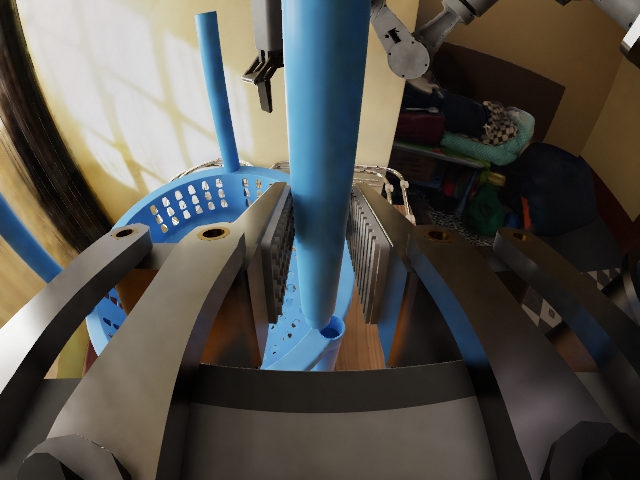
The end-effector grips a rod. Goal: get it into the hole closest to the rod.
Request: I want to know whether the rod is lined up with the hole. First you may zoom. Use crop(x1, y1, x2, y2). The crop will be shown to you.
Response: crop(280, 260, 390, 370)
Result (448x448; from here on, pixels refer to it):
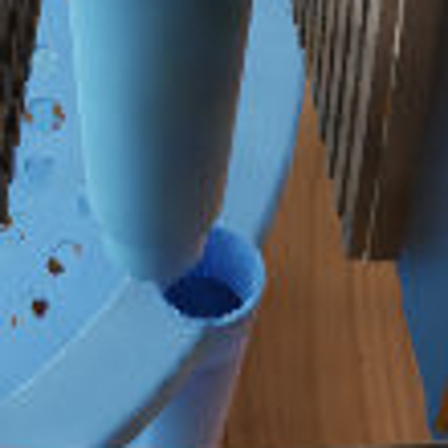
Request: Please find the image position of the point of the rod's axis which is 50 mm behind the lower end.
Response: x=158, y=84
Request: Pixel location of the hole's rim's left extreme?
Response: x=156, y=268
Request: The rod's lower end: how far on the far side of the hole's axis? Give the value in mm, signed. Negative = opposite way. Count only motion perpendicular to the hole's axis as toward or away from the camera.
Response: -6.0
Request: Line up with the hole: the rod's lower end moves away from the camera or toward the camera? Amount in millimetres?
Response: away, 6.0 mm
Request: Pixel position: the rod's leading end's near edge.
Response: x=150, y=284
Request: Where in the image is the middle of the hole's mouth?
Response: x=206, y=272
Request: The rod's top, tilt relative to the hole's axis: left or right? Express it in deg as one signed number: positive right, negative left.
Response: 0
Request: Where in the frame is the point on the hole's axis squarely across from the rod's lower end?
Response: x=215, y=209
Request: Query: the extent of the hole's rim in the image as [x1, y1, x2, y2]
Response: [156, 227, 256, 319]
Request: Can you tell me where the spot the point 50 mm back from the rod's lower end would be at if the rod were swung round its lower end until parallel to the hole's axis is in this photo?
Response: x=158, y=84
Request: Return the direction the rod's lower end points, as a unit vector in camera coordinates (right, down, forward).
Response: [-0.02, 0.64, 0.77]
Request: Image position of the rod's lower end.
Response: x=154, y=237
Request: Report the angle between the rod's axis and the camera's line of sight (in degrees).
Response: 24°
